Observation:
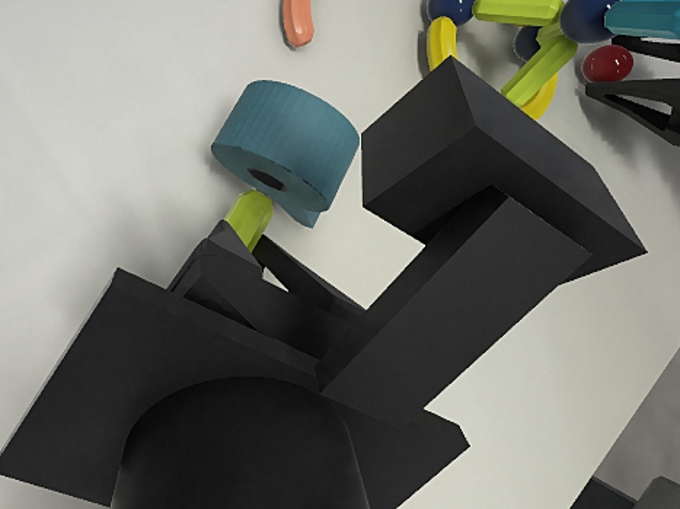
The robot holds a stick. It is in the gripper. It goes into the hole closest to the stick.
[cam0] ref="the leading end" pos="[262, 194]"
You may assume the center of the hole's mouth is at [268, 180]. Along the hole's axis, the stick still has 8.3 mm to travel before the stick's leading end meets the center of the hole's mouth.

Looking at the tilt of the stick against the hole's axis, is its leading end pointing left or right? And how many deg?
right, 2°
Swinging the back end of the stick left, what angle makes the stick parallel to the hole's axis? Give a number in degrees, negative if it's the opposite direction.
-2
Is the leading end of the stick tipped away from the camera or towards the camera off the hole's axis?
towards
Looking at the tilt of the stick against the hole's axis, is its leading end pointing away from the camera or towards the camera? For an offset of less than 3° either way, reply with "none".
towards
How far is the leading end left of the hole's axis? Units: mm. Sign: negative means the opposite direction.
-0.7
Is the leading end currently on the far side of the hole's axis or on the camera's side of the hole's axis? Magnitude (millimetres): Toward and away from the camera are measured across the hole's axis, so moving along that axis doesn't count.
Can't tell exactly from this view: somewhere between 7.0 mm to the camera's side and 7.0 mm to the far side. I'd look again from closer, or from another side.
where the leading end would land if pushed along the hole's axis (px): [270, 179]
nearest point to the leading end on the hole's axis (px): [260, 194]
